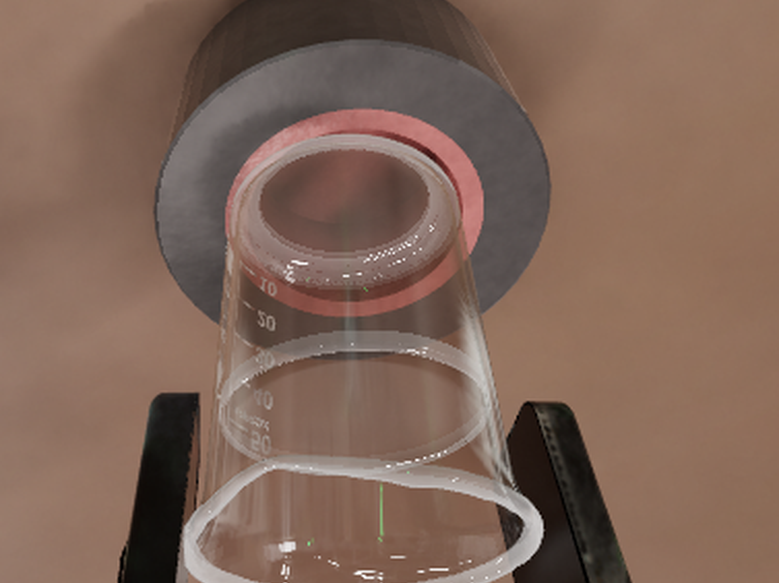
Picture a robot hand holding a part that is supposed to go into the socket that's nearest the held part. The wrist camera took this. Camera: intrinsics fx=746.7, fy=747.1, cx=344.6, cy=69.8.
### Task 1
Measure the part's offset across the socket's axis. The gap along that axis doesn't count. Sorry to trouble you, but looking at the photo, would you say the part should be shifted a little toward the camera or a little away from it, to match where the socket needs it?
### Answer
away
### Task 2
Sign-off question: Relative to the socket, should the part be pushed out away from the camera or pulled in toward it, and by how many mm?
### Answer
Out away from the camera, 8.8 mm
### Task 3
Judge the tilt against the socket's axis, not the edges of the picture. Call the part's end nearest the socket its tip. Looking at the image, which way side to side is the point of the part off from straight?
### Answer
Right
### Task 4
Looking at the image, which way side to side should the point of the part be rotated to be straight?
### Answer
Left
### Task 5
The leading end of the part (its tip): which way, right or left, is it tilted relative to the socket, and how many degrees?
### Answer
Right, 3°
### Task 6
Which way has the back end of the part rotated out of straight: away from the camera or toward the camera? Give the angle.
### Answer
Away from the camera, 13°
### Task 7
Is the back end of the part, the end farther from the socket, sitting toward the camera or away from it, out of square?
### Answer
Away from it
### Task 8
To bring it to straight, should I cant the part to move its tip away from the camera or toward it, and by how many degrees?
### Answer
Tip away from the camera, 13°
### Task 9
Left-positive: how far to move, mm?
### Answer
-1.7 mm
